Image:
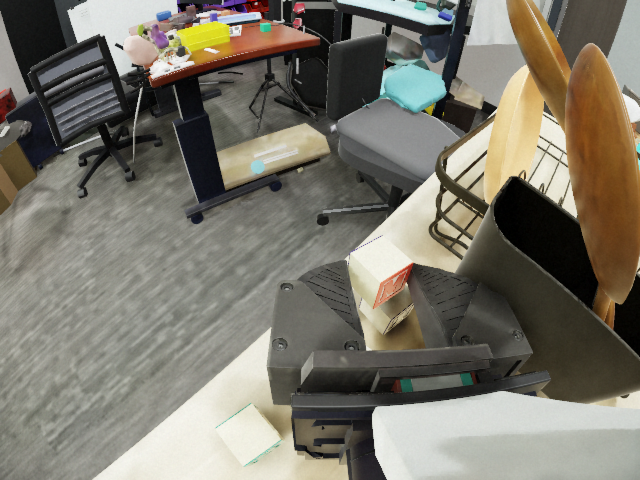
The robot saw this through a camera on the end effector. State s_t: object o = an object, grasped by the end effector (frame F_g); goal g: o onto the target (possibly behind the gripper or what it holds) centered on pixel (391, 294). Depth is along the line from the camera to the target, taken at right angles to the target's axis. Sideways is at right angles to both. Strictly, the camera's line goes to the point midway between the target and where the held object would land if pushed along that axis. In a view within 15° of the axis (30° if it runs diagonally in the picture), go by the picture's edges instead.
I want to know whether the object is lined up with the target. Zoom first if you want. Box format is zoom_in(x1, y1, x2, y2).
zoom_in(320, 210, 460, 350)
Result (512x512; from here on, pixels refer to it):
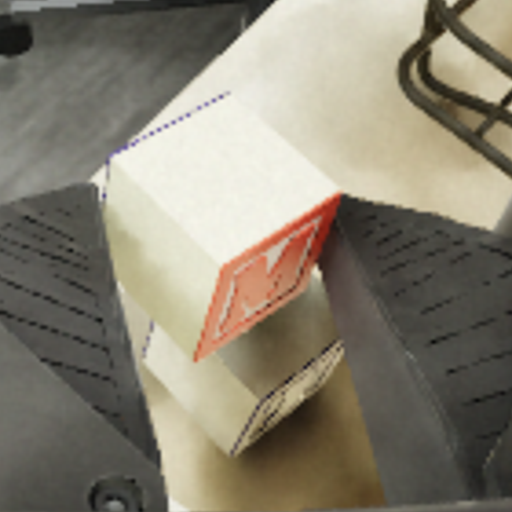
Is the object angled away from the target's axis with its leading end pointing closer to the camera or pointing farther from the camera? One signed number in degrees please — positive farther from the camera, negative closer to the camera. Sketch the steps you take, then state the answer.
If it were straight, the object would be seen about 32° from end-on
It's seen about 38° from end-on
Its rear end leans 38 - 32 = 6° farther from the camera, so its leading end points closer to the camera
Answer: -6
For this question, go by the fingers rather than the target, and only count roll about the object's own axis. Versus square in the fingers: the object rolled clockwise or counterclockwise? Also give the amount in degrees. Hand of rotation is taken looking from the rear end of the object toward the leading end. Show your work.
Across its leading end, its midline runs from (150, 224) to (252, 326)
Square in the fingers, that would run from (191, 214) to (208, 338)
So it's rolled about 35° counterclockwise
Answer: counterclockwise, 35°
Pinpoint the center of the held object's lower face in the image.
(200, 273)
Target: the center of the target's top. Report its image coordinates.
(263, 308)
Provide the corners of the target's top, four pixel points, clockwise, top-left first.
(159, 294), (263, 220), (363, 322), (261, 405)
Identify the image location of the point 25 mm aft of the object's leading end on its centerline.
(223, 188)
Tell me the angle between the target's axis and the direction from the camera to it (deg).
32°
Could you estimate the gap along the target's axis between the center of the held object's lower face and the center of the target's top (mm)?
8.7 mm
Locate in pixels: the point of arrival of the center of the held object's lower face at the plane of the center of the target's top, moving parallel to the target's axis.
(192, 295)
